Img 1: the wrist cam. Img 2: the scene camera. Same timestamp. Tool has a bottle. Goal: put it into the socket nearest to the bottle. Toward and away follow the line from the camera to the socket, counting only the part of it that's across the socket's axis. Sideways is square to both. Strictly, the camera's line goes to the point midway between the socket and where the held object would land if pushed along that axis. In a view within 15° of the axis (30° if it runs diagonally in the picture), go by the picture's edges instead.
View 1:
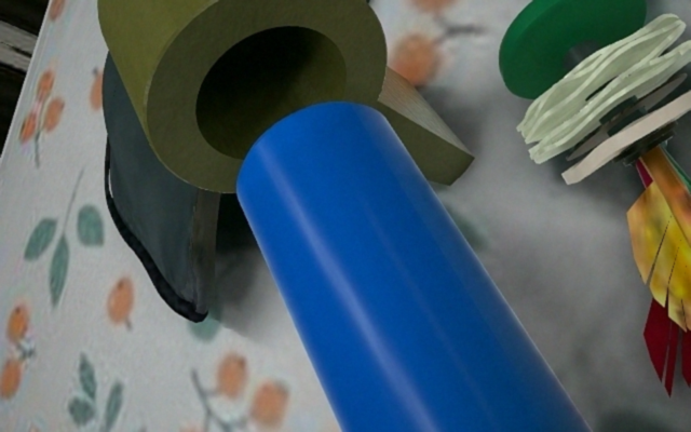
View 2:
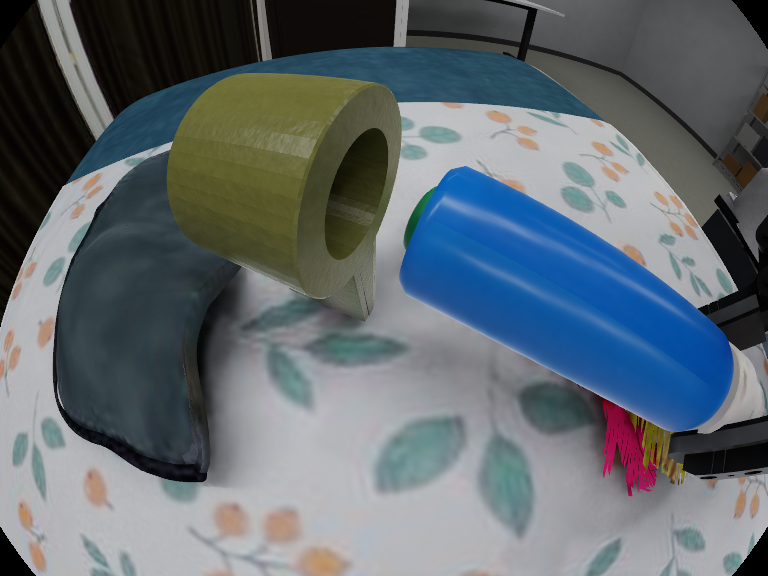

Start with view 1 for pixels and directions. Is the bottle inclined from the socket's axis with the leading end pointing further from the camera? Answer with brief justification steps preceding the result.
Leading end at (311, 157)
50 mm back along its center line: (423, 362)
If it were straight, that would be at (432, 345)
The difference has a component of 10.7 px further from the camera
At about 2.39 px/mm, that's 10.7 / 2.39 = 4.5 mm
Its rear end leans asin(4.5 / 50) = 5° that way, so its leading end points nearer to the camera
=> no
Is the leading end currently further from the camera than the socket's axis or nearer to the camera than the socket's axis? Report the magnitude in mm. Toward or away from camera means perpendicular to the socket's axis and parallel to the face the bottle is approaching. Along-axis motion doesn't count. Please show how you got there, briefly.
View 1: leading end at (311, 157), socket at (274, 97)
View 2: leading end at (428, 226), socket at (360, 195)
Let g be the gap along the axis, d the offset away from view 1's camera, and s the offset to the right in view 1
s ≈ -0.3 mm
In view 1 it looks 14.6 mm out along the axis: 0.68 g + 0.74 d = 14.6
In view 2 it looks 2.3 mm across the axis (down is positive): 0.93 d - 0.36 s = 2.3
Solving: g = 18.9 mm, d = 2.4 mm
=> further, 2.4 mm
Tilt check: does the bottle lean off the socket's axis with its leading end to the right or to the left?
right
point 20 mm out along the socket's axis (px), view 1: (310, 153)
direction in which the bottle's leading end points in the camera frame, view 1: [-0.41, -0.75, 0.52]
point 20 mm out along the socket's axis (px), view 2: (434, 218)
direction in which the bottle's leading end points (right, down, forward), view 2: [-0.87, -0.45, 0.18]
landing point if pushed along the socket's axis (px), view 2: (359, 203)
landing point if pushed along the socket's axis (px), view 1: (277, 105)
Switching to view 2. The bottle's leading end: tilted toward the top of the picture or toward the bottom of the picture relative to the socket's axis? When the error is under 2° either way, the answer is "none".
up
